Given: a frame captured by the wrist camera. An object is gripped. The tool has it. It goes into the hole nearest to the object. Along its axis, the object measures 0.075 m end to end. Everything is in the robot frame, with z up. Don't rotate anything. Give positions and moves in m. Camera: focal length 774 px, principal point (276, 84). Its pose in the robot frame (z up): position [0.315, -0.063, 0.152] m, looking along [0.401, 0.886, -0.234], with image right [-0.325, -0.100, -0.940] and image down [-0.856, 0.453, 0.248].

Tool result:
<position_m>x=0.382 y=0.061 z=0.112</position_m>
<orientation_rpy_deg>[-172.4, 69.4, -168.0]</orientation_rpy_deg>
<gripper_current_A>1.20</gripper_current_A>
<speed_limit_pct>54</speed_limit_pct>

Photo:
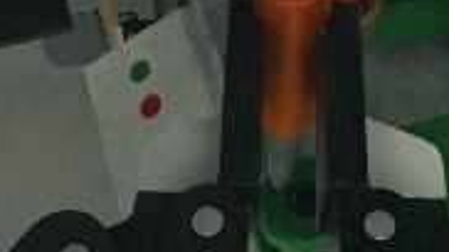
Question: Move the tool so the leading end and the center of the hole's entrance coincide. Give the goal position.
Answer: x=0.377 y=0.062 z=0.106
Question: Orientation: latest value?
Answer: [-172.4, 69.4, -168.0]
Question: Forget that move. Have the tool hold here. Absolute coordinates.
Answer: x=0.382 y=0.061 z=0.112
